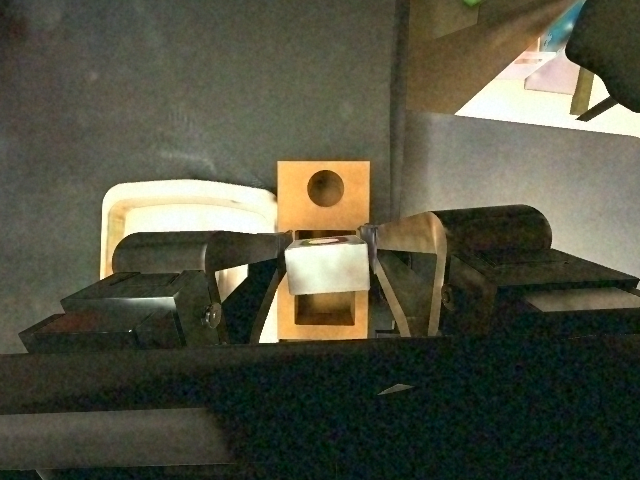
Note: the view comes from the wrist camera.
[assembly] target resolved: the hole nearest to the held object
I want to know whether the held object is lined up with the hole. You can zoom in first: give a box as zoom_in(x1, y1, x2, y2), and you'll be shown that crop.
zoom_in(280, 200, 390, 310)
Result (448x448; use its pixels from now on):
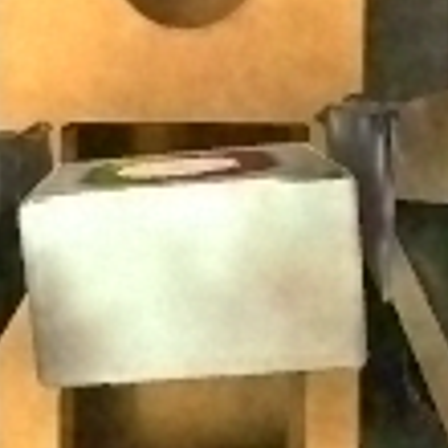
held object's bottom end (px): (187, 221)
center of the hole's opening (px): (184, 197)
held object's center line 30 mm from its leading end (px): (188, 271)
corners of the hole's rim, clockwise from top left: (59, 121), (309, 122), (308, 272), (59, 270)
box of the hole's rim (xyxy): [59, 121, 309, 272]
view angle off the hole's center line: 4°
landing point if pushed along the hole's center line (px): (186, 215)
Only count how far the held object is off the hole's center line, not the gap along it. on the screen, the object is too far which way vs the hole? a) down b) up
a
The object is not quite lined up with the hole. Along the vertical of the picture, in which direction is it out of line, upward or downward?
Downward
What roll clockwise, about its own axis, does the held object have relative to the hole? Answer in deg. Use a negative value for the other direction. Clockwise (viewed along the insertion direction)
-5
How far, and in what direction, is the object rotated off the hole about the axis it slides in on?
5 degrees counterclockwise
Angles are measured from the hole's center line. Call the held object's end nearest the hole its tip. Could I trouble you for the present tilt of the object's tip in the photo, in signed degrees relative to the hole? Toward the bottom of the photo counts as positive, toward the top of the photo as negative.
-6°
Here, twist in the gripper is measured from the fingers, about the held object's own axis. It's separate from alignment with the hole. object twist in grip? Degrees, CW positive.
-2°
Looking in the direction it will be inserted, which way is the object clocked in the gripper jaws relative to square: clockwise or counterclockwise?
Counterclockwise
